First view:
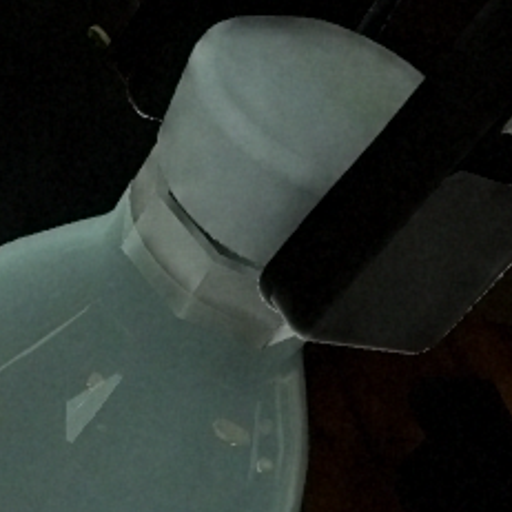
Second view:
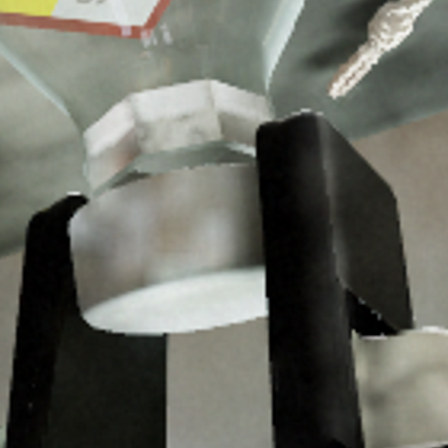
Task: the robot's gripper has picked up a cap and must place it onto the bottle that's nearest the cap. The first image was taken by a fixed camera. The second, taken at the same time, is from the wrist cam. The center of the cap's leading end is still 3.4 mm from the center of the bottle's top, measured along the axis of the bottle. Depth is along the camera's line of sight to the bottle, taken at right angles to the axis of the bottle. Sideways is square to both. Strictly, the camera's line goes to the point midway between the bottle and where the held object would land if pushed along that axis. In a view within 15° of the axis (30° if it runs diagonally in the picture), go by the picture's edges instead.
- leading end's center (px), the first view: [292, 186]
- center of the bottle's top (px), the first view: [259, 203]
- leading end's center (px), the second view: [190, 209]
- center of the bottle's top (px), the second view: [188, 191]
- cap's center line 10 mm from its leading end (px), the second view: [204, 290]
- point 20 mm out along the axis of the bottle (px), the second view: [218, 346]
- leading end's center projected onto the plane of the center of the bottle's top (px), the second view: [185, 184]
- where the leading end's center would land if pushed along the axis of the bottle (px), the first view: [276, 209]
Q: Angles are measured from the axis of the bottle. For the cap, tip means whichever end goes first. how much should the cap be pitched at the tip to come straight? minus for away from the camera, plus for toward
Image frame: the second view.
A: -7°
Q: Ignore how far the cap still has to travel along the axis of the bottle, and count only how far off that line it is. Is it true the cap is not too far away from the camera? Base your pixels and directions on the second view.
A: Yes
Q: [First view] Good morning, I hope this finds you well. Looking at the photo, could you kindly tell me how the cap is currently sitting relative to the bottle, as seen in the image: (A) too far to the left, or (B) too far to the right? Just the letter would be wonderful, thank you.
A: B
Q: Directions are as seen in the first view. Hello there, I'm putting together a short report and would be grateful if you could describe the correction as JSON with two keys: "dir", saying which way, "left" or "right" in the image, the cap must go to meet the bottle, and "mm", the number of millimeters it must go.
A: {"dir": "left", "mm": 1.8}
